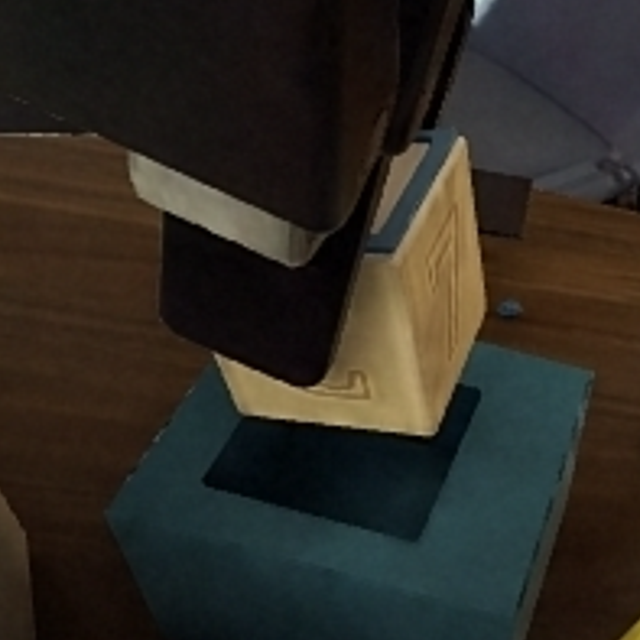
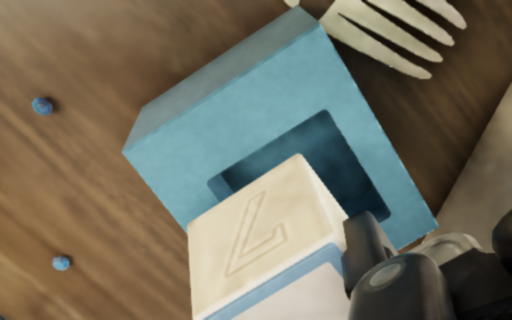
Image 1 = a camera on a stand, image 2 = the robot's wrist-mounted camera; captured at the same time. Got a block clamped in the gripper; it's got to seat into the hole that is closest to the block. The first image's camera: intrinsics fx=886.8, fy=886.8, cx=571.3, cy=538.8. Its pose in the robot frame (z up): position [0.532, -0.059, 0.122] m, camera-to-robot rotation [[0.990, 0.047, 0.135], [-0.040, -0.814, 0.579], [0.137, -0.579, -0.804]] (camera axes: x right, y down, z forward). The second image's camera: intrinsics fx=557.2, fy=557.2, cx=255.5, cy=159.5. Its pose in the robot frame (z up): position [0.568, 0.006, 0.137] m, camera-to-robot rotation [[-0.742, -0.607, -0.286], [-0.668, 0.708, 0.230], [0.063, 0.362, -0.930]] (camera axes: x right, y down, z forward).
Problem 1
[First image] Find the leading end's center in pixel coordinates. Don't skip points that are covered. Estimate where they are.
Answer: [369, 360]
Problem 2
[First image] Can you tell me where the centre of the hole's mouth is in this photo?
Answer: [351, 434]
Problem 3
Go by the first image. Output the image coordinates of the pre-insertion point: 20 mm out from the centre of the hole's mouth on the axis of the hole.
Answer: [342, 337]
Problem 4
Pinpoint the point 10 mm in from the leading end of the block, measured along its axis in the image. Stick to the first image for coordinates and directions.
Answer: [355, 307]
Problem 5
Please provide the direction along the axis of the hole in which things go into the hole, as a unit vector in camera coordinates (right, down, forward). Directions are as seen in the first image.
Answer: [-0.14, 0.58, 0.80]
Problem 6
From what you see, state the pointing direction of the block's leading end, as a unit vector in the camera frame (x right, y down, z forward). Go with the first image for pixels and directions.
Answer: [0.02, 0.62, 0.78]
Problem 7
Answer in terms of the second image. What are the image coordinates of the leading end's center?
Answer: [277, 230]
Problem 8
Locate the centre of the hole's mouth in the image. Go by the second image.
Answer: [301, 199]
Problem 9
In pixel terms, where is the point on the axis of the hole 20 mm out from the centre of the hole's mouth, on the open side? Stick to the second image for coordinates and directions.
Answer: [314, 239]
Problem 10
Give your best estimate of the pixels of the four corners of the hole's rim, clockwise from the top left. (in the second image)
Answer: [204, 182], [325, 106], [392, 215], [279, 281]
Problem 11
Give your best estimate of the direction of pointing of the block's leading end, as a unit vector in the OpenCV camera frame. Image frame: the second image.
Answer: [-0.14, -0.49, 0.86]
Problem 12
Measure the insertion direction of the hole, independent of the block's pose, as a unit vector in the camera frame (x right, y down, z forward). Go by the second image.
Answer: [-0.06, -0.36, 0.93]
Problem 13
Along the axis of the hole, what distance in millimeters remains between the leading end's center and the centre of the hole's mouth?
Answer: 9.5 mm
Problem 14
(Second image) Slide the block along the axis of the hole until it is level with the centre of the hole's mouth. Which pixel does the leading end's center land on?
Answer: [274, 211]
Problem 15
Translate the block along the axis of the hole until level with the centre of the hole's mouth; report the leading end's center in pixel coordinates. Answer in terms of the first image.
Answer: [372, 403]
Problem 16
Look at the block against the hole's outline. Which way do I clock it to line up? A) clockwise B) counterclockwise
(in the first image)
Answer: A
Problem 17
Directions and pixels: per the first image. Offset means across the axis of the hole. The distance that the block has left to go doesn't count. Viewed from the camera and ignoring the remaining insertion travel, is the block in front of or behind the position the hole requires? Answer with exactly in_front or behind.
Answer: behind
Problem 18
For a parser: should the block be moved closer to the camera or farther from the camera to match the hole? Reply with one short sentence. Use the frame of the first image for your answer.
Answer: It should be moved closer to the camera.
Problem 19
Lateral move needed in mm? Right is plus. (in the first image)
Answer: -3.7 mm
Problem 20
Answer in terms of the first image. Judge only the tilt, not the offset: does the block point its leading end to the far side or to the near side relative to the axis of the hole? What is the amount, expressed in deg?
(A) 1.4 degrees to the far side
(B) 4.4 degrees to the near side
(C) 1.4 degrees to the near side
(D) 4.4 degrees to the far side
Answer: B
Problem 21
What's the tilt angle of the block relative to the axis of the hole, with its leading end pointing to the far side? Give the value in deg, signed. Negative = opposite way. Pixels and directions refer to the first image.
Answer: -4.4
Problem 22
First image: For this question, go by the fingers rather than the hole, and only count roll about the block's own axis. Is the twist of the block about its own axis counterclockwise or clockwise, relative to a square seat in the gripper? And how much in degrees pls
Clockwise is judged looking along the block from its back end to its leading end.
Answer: 0.0 degrees
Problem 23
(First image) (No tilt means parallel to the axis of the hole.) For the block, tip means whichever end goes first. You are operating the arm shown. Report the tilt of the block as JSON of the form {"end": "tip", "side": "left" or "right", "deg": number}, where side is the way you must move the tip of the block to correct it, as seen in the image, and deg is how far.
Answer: {"end": "tip", "side": "left", "deg": 8.6}
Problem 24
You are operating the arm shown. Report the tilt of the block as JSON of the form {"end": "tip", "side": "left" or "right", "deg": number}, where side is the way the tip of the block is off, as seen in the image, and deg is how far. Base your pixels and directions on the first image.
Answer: {"end": "tip", "side": "right", "deg": 8.6}
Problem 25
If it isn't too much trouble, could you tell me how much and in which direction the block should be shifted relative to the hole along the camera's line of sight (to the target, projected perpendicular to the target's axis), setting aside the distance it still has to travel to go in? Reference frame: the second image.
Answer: 1.5 mm toward the camera
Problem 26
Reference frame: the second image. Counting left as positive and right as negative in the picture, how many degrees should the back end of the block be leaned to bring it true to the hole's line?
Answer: 2.5°
